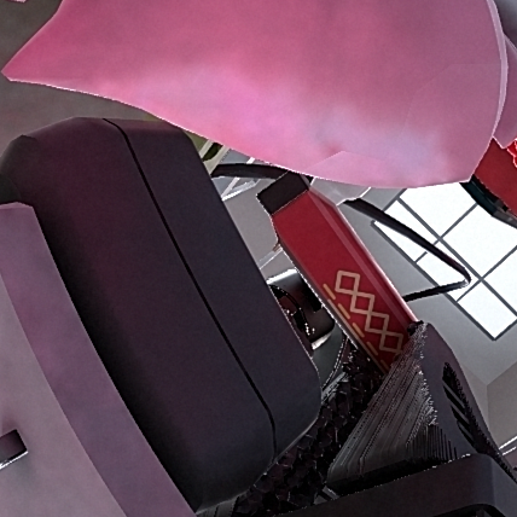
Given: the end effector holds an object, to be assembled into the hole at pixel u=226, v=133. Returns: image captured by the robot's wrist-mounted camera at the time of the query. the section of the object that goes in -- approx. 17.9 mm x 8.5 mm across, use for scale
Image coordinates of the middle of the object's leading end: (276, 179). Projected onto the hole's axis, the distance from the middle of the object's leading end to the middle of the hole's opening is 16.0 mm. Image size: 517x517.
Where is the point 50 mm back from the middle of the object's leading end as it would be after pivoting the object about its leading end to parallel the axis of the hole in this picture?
(408, 302)
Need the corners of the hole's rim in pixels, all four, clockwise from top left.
(241, 106), (255, 104), (213, 158), (197, 163)
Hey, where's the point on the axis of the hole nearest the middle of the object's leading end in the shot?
(271, 175)
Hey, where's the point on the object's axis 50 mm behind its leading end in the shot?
(378, 321)
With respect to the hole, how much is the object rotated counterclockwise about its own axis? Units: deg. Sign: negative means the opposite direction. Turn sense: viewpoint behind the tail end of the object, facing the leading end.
-10
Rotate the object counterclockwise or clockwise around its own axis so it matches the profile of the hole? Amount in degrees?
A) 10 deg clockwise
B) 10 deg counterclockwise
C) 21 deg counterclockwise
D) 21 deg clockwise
B
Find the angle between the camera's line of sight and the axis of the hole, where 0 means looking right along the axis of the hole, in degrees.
75 deg
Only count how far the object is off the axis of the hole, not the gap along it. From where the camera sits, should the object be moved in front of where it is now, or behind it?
in front
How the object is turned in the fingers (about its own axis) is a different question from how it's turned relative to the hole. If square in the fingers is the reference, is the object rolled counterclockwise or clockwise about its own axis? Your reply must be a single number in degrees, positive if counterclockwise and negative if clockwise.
-15
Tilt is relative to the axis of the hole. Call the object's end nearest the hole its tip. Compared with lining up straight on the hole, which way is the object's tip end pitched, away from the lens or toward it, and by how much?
Toward the lens, 7°
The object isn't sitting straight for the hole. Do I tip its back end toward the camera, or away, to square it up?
Toward
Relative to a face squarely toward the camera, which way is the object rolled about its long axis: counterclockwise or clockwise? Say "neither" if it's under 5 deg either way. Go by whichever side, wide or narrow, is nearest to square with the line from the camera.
Counterclockwise
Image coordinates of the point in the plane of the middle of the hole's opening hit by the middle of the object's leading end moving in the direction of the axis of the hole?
(234, 141)
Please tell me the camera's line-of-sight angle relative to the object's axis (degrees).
89 deg
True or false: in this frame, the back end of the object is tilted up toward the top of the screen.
False
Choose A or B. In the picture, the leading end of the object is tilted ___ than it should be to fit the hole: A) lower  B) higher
B
